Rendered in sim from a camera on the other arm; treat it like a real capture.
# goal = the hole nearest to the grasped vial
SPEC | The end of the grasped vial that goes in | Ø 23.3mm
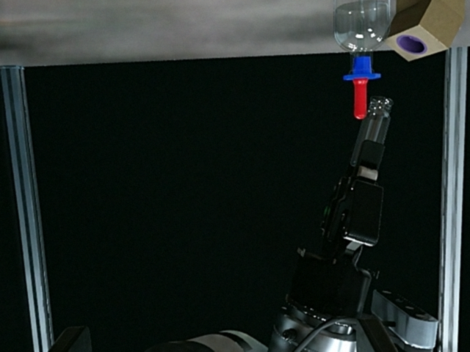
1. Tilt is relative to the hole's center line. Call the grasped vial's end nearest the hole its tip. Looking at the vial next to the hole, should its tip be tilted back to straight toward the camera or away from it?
Its tip should be tilted back away from the camera.
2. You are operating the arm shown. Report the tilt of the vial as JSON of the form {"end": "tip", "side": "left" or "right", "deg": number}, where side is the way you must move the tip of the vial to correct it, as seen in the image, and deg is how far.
{"end": "tip", "side": "right", "deg": 12}
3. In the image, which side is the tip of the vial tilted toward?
Left
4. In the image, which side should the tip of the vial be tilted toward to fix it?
Right
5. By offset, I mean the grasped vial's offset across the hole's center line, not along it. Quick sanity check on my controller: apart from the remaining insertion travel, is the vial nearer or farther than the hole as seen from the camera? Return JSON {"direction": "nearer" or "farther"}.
{"direction": "nearer"}
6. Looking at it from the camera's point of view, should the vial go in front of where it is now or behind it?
behind
